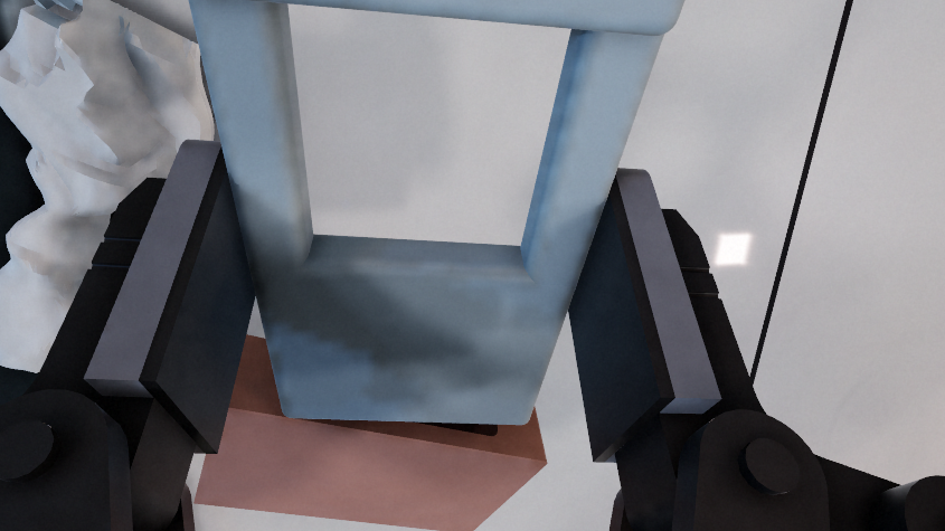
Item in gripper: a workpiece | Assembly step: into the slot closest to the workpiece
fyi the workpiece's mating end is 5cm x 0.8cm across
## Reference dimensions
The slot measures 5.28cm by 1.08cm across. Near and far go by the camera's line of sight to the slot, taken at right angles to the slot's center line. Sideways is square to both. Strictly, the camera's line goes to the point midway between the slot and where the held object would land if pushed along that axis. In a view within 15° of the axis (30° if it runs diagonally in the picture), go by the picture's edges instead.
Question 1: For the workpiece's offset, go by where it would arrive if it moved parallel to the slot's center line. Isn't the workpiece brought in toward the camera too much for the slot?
Yes
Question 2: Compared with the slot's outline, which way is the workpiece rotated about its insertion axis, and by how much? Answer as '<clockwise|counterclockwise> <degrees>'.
clockwise 3
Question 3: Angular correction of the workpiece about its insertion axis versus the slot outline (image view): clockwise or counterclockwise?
counterclockwise
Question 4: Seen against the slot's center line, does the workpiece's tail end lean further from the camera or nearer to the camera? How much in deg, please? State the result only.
nearer, 9°
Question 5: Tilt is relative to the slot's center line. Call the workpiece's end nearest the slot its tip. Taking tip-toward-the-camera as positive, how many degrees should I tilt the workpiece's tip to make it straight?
9 degrees
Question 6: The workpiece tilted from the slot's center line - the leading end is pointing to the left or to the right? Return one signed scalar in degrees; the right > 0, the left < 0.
+17
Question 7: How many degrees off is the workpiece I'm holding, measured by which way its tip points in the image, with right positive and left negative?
17°
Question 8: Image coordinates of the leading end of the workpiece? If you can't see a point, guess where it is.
(408, 408)
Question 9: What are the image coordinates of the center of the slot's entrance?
(395, 398)
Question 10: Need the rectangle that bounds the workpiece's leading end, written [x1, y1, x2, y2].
[281, 389, 529, 428]
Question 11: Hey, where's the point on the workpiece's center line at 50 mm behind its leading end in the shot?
(420, 206)
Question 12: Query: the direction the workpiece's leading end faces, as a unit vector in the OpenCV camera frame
[-0.09, 0.71, 0.70]
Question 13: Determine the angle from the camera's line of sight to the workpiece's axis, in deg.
34°
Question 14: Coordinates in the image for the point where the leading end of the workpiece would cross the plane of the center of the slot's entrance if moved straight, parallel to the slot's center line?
(392, 433)
